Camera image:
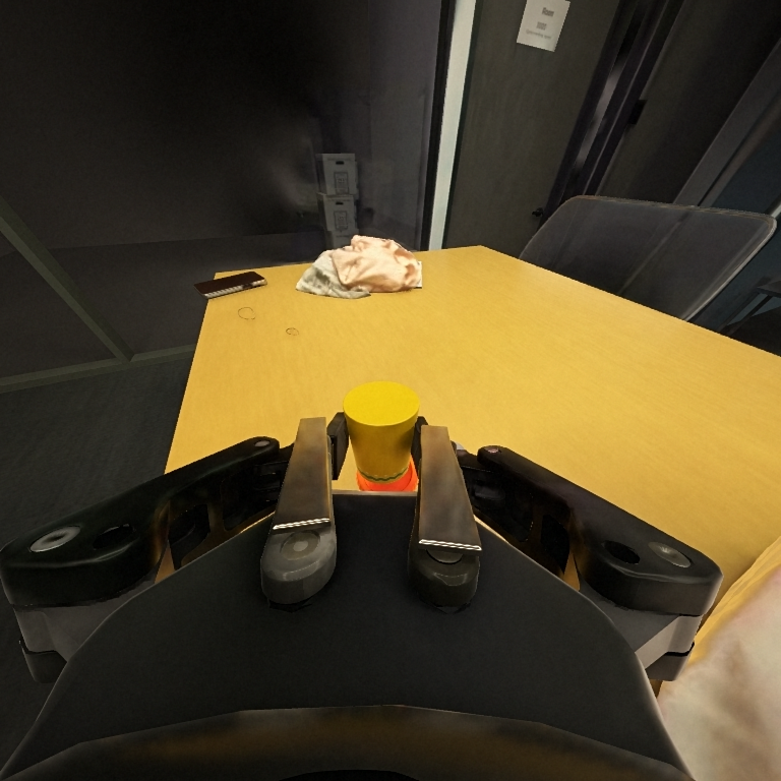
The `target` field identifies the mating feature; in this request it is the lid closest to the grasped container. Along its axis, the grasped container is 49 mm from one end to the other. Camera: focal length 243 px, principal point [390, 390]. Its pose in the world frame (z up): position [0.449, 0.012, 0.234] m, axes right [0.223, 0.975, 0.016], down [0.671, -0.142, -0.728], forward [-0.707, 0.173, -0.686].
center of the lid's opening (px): [387, 469]
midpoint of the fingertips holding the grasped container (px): [380, 430]
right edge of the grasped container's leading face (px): [409, 461]
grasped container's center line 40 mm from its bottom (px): [381, 413]
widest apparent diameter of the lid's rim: 49 px
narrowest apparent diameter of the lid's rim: 45 px
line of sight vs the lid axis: 29°
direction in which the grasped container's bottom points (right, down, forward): [0.00, 0.84, 0.54]
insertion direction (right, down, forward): [-0.02, 0.73, 0.69]
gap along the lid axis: 34.3 mm
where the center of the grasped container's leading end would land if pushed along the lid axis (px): [383, 485]

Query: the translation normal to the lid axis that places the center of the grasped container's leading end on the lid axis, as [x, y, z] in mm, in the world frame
[-12.1, 6.0, 0.0]

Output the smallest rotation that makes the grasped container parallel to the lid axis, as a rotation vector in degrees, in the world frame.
[1, 11, 0]

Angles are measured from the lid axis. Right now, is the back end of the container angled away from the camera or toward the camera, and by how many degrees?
Away from the camera, 11 degrees

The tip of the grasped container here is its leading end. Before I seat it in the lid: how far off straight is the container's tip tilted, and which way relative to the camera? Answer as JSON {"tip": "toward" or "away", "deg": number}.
{"tip": "toward", "deg": 11}

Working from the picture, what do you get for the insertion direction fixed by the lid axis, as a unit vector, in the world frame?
[0.00, 0.00, -1.00]

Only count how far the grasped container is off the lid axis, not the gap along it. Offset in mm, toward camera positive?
13.1 mm

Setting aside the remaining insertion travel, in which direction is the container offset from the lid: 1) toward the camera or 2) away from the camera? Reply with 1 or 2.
1

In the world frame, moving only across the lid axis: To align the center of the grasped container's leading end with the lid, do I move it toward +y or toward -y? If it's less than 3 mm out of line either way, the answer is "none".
+y
